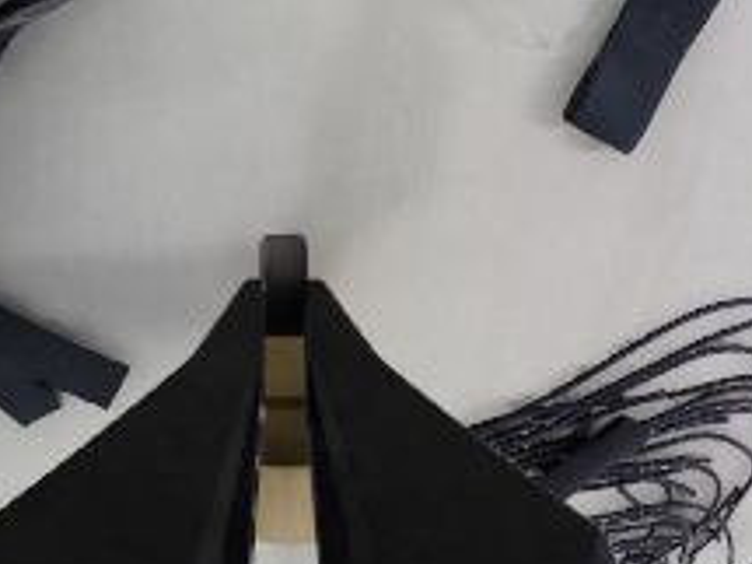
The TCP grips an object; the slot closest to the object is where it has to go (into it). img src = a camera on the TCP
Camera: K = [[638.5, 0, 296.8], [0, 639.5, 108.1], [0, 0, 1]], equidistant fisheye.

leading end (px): [284, 335]
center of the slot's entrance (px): [286, 402]
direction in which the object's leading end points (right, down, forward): [0.01, 0.99, 0.14]
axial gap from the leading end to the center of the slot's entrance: 15.6 mm
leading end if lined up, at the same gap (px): [285, 345]
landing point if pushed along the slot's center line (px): [285, 392]
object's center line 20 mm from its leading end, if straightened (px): [282, 246]

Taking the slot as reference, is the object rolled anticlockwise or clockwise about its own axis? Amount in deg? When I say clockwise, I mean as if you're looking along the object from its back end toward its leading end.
clockwise, 3°

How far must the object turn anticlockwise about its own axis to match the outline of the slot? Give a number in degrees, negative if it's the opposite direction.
+3

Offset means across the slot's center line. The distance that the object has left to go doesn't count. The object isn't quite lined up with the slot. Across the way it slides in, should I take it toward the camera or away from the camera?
toward

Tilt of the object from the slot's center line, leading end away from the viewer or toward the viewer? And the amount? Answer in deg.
toward, 12°

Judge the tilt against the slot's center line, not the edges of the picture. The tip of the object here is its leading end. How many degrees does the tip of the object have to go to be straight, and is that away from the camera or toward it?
12°, away from the camera
